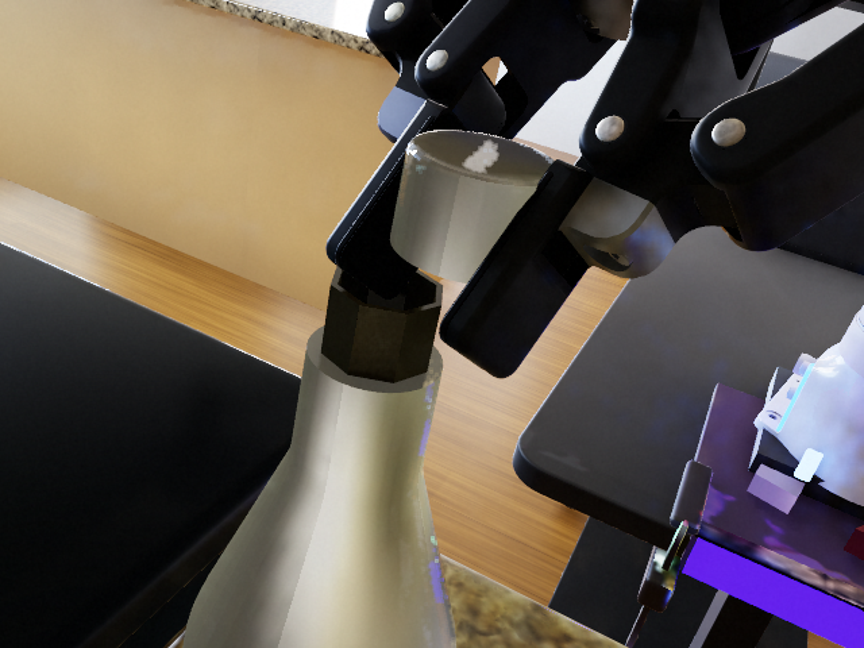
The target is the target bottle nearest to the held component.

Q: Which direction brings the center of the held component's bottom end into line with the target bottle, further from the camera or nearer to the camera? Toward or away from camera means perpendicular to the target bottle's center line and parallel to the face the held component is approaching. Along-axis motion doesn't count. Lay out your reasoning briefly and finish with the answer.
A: Lower end at (466, 250), target bottle at (388, 284)
Gap along the axis ≈ 13.9 mm
Pushed straight on, it lands at (452, 311)
Its miss has a component of 13.0 px nearer to the camera
Scale that way ≈ 2.1 px/mm
Offset = 13.0 / 2.1 = 6.2 mm
Answer: further

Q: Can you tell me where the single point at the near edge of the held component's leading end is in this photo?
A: (463, 283)

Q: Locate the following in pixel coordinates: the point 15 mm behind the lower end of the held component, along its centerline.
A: (482, 178)

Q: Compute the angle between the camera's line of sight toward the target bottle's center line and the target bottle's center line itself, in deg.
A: 64°

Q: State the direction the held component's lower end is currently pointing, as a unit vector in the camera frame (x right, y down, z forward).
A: [-0.18, 0.86, 0.48]

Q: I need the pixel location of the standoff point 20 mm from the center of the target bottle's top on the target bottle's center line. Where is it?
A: (404, 196)

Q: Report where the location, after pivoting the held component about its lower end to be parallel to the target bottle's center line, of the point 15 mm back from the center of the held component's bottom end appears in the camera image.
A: (483, 178)

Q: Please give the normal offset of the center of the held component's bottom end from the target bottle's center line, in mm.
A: 15.6 mm
